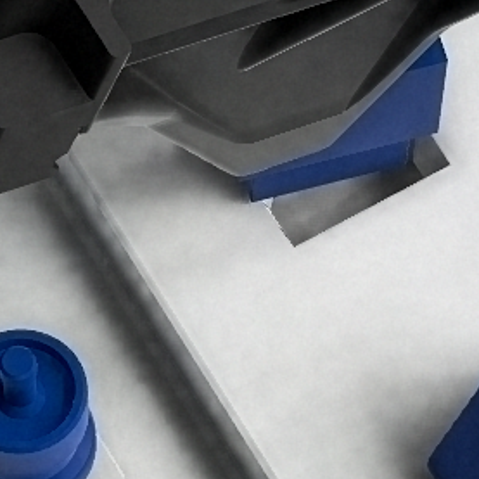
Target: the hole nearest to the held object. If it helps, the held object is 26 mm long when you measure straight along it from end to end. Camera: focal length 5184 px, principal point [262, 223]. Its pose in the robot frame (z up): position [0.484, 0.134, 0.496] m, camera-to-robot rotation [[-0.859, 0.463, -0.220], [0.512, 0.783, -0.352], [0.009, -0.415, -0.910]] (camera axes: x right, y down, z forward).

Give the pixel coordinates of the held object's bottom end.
[318, 149]
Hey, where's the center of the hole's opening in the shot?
[346, 166]
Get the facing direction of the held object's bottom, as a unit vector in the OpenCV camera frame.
[-0.03, 0.42, 0.91]
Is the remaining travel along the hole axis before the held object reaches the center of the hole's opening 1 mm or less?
Yes
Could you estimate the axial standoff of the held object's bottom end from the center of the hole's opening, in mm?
0.5 mm
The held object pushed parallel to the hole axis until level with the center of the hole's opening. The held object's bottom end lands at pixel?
[318, 152]
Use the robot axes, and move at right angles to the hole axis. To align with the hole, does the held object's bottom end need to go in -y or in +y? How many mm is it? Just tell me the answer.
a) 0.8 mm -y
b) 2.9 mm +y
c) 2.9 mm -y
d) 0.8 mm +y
b
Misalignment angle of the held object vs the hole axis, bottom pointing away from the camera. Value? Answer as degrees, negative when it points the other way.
0
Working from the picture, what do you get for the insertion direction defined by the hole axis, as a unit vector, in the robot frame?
[0.00, 0.00, -1.00]
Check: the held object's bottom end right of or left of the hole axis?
Left
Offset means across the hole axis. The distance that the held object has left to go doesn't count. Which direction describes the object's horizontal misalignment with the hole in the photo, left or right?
Left
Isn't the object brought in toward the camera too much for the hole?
No
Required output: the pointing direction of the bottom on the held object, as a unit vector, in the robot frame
[0.02, 0.00, -1.00]
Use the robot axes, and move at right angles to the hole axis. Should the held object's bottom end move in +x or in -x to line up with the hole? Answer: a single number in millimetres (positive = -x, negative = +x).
+1.7
